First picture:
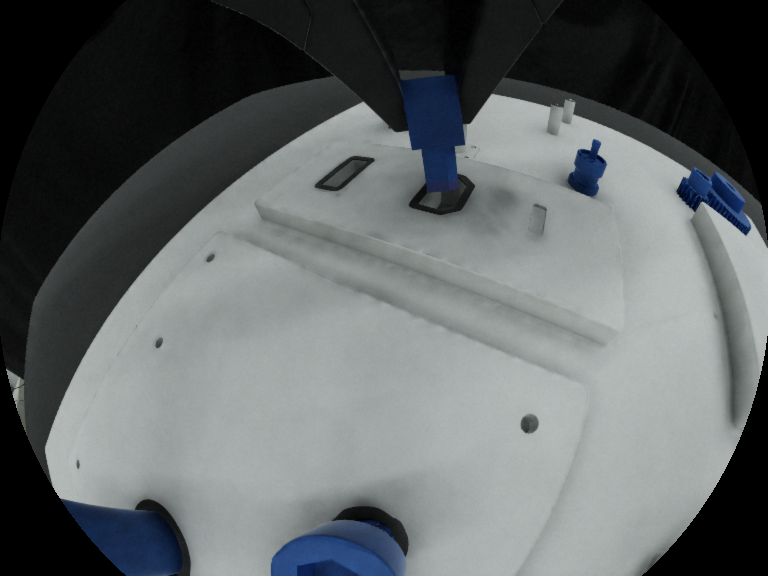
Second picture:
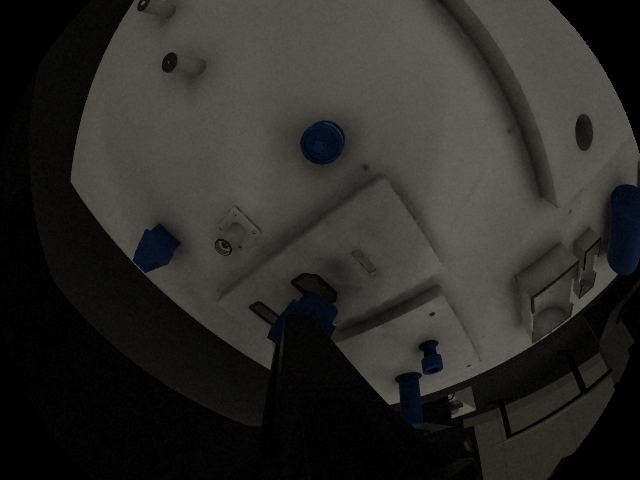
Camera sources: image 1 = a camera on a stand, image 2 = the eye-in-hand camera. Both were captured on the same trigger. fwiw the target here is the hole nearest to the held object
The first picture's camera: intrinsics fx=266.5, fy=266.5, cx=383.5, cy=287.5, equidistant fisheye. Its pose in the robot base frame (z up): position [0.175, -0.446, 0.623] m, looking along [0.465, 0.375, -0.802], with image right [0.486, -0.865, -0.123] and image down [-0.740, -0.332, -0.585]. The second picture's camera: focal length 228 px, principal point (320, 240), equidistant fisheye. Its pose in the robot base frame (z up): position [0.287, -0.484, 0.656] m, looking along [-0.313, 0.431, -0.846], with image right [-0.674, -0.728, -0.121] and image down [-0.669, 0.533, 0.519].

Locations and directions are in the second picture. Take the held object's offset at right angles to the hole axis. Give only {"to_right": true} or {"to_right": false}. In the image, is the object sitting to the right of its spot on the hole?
{"to_right": true}
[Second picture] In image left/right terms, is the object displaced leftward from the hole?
No
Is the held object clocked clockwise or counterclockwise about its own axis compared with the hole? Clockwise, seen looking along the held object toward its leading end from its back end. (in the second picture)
counterclockwise
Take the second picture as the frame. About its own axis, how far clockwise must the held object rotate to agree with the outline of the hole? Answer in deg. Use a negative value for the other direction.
24
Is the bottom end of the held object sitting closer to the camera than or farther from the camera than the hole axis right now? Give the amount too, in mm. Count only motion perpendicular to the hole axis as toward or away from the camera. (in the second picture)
farther, 2.6 mm
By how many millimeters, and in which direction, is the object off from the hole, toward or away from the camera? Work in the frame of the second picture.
2.6 mm away from the camera
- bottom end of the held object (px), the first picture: (441, 182)
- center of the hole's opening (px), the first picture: (445, 191)
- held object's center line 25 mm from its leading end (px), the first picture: (427, 91)
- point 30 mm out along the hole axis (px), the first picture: (445, 90)
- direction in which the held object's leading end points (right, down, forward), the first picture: [0.19, 0.80, 0.57]
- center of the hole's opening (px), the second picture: (316, 290)
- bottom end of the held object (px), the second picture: (321, 303)
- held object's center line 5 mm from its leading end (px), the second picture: (316, 310)
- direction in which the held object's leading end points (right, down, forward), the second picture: [0.43, -0.45, 0.78]
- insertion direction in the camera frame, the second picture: [0.12, -0.52, 0.85]
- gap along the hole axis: 5.3 mm
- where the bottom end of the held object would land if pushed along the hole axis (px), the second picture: (322, 295)
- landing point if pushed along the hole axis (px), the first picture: (441, 198)
